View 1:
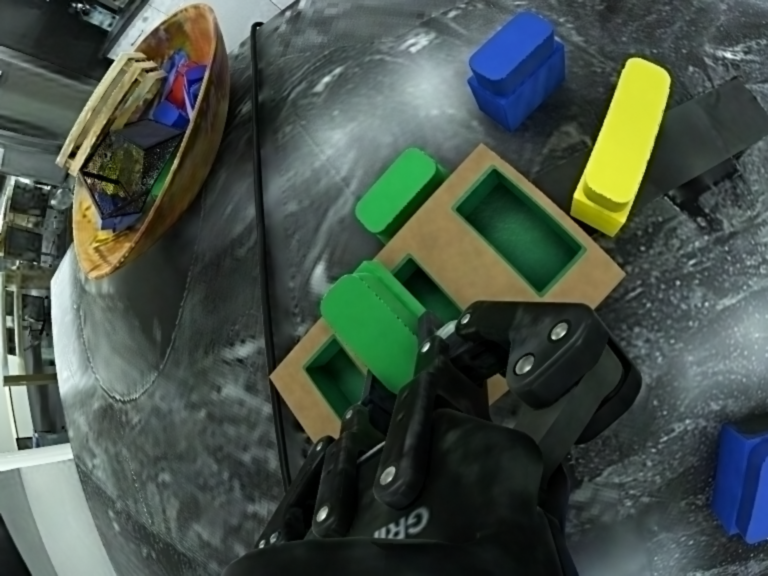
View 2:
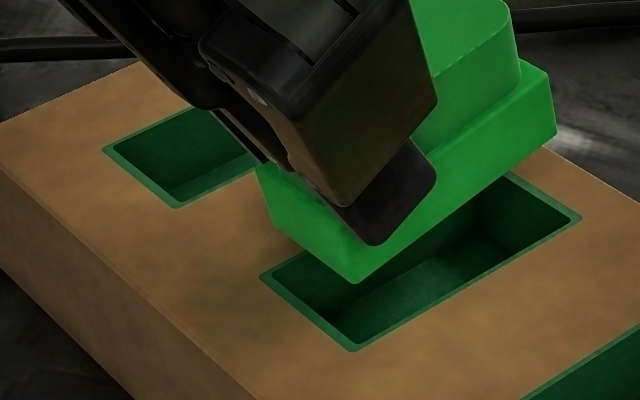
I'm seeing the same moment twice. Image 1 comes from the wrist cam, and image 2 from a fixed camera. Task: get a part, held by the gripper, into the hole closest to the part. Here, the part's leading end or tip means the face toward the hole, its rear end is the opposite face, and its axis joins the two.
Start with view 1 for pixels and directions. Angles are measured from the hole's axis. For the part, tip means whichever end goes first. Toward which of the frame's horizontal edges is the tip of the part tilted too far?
Toward the top edge
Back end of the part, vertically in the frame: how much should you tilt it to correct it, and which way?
9°, up
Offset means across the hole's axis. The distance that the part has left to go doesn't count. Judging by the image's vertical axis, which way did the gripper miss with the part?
Down
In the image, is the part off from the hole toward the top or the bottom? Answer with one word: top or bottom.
bottom
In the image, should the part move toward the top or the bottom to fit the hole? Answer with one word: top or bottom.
top
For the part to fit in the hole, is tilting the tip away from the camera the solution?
No
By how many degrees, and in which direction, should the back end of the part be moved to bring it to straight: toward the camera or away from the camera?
6°, away from the camera
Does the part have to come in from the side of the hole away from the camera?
Yes
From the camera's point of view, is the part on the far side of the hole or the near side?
The far side
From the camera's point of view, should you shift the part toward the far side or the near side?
The near side
